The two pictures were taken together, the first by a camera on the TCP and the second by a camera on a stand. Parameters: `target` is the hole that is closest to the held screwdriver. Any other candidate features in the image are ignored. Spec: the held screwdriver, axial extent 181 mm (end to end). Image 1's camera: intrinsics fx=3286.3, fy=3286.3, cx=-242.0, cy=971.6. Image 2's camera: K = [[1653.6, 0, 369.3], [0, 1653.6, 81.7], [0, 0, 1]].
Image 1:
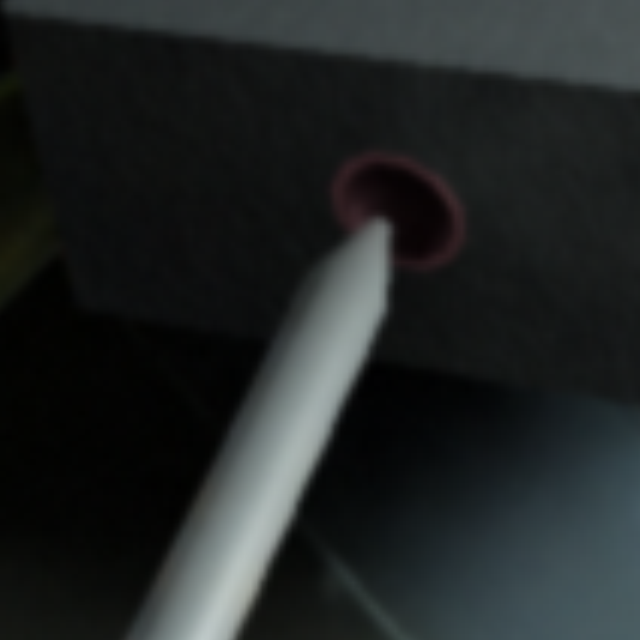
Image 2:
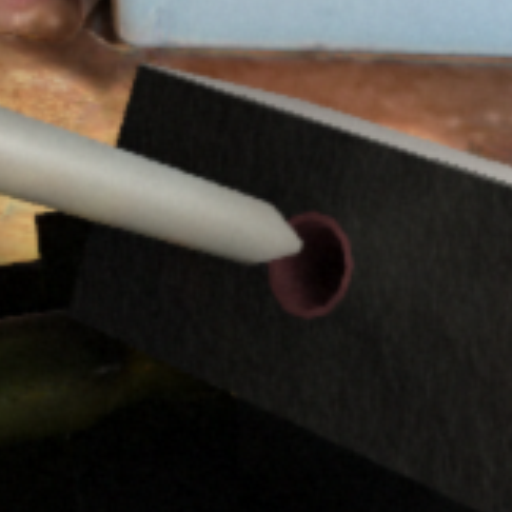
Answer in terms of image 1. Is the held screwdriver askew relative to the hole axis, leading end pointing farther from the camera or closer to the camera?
farther

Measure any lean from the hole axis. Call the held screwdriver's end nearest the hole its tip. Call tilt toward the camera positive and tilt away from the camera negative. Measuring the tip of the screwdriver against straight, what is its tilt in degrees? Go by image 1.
-11.9°

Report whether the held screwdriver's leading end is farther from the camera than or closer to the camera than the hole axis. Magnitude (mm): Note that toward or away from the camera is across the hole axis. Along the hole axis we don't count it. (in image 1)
closer, 2 mm

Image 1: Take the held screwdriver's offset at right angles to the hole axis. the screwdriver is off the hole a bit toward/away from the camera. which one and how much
toward, 2 mm
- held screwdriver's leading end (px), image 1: [377, 227]
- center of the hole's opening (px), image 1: [397, 212]
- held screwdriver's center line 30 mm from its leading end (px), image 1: [242, 500]
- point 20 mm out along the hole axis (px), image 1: [266, 412]
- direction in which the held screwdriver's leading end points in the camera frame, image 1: [0.39, -0.68, 0.62]
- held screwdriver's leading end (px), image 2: [293, 245]
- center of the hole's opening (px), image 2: [309, 264]
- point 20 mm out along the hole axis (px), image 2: [161, 250]
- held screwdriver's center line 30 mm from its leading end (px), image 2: [118, 184]
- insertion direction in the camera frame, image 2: [0.57, 0.15, 0.81]
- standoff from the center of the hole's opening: 4 mm
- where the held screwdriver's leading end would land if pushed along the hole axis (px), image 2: [318, 247]
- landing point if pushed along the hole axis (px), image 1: [400, 192]
